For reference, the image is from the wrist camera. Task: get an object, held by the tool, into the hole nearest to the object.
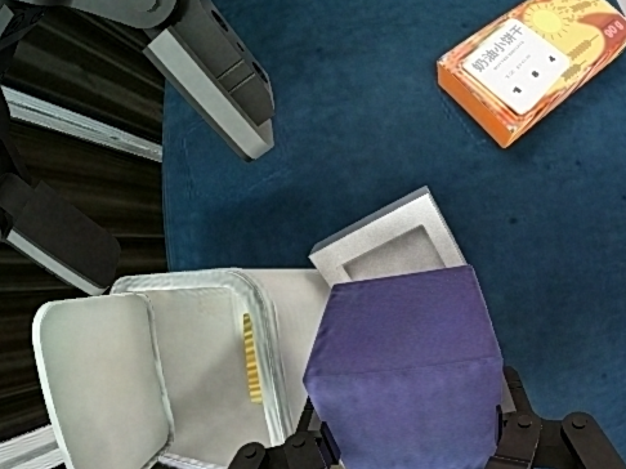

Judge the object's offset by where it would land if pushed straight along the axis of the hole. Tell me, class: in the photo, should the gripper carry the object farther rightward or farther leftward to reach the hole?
It should carry it farther leftward.

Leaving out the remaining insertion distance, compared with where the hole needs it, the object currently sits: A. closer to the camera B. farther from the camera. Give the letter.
A

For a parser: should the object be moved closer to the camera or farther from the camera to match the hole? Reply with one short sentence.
It should be moved farther from the camera.

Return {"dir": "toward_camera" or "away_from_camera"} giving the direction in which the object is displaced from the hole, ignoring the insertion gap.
{"dir": "toward_camera"}

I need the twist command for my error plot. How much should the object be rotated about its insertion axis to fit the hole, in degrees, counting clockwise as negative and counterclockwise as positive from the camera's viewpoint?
19.2°

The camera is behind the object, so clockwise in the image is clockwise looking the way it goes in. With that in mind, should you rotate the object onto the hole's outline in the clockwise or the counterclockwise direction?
Rotate it in the counterclockwise direction.
